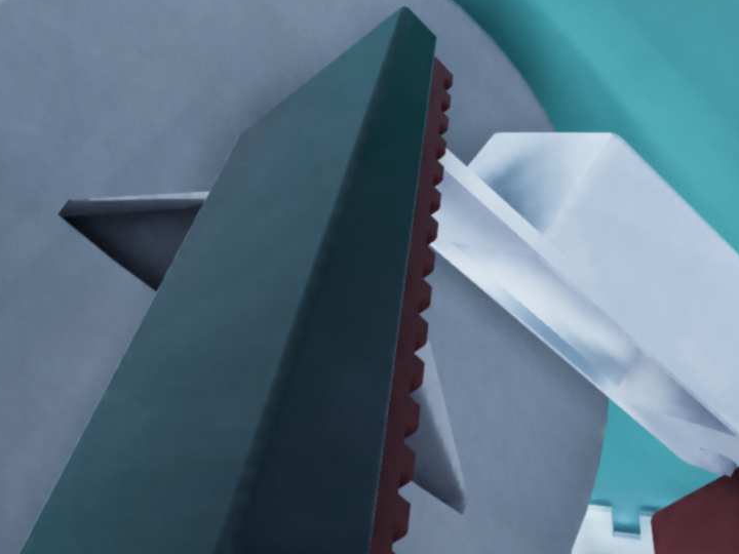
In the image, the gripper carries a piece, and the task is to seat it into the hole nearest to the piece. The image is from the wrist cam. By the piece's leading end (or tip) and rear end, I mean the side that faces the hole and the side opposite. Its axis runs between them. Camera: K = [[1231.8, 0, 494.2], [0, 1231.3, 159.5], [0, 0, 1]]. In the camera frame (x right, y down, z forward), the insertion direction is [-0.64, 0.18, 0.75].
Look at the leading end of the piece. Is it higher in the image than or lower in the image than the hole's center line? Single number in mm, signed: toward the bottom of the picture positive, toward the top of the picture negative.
-1.7
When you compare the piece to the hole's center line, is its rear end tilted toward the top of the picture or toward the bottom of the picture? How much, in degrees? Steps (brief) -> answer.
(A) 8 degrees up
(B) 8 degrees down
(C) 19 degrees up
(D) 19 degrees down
Leading end at [547, 271]
20 mm back along its center line: [660, 281]
If it were straight, that would be at [678, 249]
The difference has a component of 29.0 px toward the bottom of the picture
At about 9.91 px/mm, that's 29.0 / 9.91 = 2.9 mm
Its rear end leans asin(2.9 / 20) = 8° that way, so its leading end points toward the top of the picture
Answer: B
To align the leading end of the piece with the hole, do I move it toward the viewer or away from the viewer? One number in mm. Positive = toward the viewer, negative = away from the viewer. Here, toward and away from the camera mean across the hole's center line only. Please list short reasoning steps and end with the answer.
Leading end at [547, 271], hole at [309, 323]
Gap along the axis ≈ 21.5 mm
Pushed straight in, it lands at [434, 289]
Its miss has a component of 128.0 px away from the viewer
Scale that way ≈ 6.77 px/mm
Offset = 128.0 / 6.77 = 18.9 mm
Answer: 18.9
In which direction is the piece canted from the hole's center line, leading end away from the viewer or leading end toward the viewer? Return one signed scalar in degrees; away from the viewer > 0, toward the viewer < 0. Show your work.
If it were straight, the piece would be seen about 43° from end-on
It's seen about 35° from end-on
Its rear end leans 43 - 35 = 8° toward the viewer, so its leading end points away from the viewer
Answer: 8
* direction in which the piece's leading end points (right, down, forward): [-0.53, 0.02, 0.85]
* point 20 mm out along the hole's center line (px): [409, 308]
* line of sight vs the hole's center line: 32 degrees
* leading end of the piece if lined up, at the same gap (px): [418, 307]
